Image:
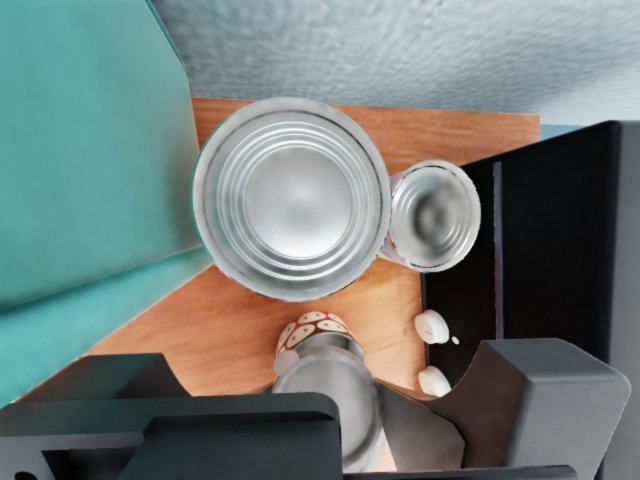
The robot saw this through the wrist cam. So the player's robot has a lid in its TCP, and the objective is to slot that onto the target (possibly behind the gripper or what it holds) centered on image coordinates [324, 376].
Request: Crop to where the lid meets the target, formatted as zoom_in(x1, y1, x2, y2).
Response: zoom_in(200, 250, 430, 480)
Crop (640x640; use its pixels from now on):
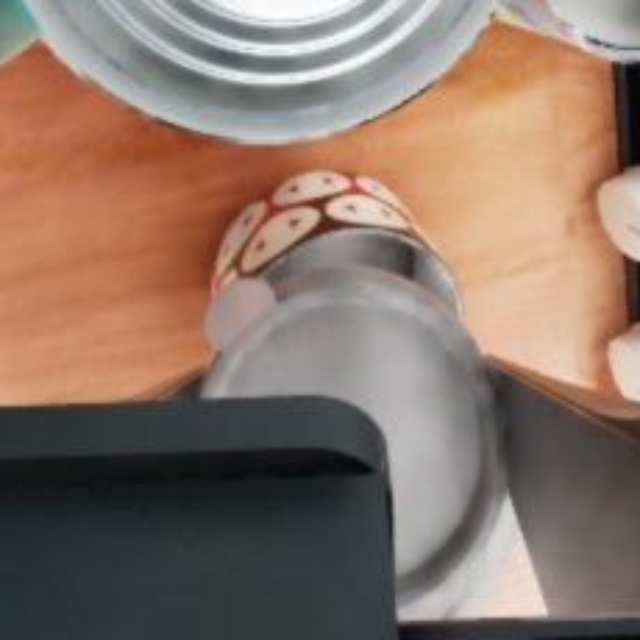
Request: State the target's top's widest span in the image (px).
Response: 273 px
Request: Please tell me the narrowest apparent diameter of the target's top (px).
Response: 224 px
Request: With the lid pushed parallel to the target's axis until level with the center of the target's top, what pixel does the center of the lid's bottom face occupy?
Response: (335, 380)
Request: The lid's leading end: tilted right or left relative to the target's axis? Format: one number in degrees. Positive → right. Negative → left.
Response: 11
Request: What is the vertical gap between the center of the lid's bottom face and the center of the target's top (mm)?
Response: 11.0 mm
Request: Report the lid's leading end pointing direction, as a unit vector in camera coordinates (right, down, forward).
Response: [0.01, 0.09, 1.00]
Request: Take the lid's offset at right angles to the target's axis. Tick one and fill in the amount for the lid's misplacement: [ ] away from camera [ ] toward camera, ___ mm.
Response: Away from camera, 5.9 mm
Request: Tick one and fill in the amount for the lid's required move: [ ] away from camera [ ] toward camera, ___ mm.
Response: Toward camera, 5.9 mm
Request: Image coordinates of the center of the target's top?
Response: (347, 351)
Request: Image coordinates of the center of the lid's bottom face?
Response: (347, 420)
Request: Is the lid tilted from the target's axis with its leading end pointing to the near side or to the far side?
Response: far side
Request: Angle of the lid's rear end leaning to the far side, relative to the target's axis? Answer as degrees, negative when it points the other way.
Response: -14
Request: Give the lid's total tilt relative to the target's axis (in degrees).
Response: 18°
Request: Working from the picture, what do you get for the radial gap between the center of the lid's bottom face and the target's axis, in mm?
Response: 7.5 mm
